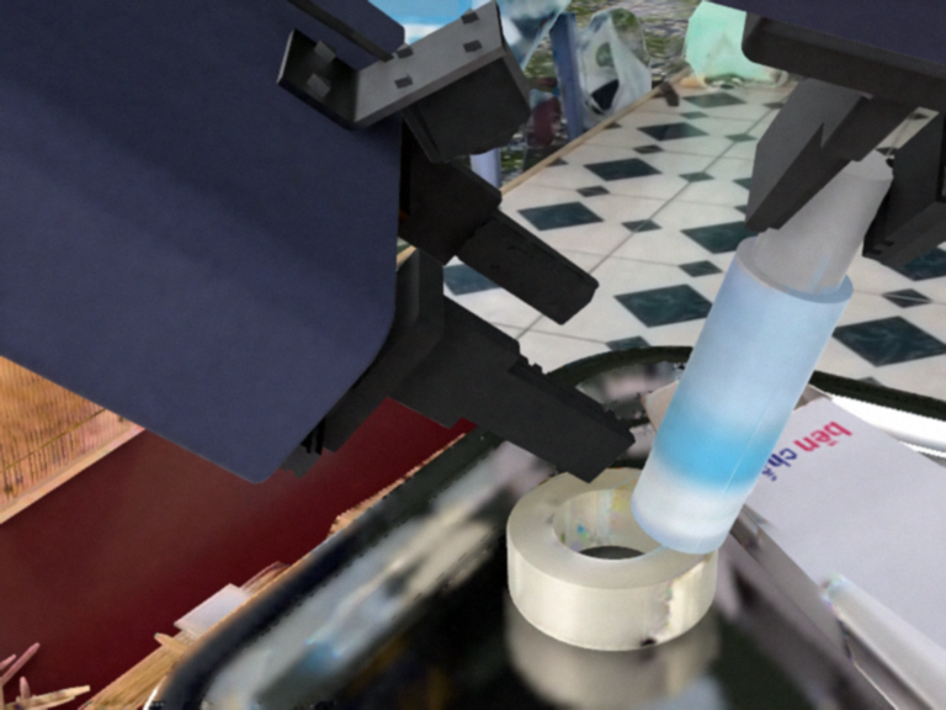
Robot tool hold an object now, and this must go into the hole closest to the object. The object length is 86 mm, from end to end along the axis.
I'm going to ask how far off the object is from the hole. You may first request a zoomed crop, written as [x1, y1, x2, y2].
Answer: [386, 140, 946, 700]
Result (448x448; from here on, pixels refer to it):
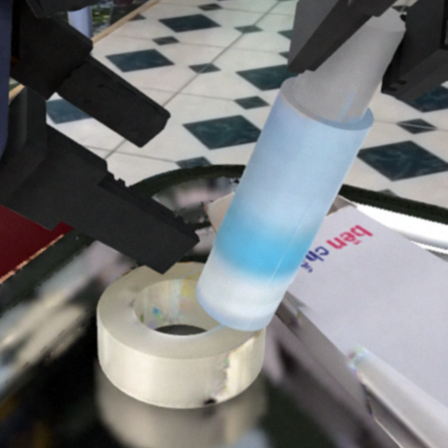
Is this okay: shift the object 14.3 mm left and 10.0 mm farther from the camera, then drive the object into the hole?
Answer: Not yet. Swing the object's back end 17 degrees left and 7 degrees farther from the camera, pivoting on its leading end. Then make that move, and guide it straight in.
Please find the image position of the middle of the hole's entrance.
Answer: (180, 306)
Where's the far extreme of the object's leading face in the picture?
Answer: (235, 275)
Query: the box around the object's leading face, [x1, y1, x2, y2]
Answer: [195, 273, 272, 330]
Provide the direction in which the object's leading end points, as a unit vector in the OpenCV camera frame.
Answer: [-0.23, 0.79, 0.57]
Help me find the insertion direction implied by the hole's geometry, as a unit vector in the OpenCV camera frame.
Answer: [0.04, 0.90, 0.44]
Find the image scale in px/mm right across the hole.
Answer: 3.6
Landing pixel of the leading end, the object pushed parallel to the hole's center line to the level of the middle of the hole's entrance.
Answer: (232, 330)
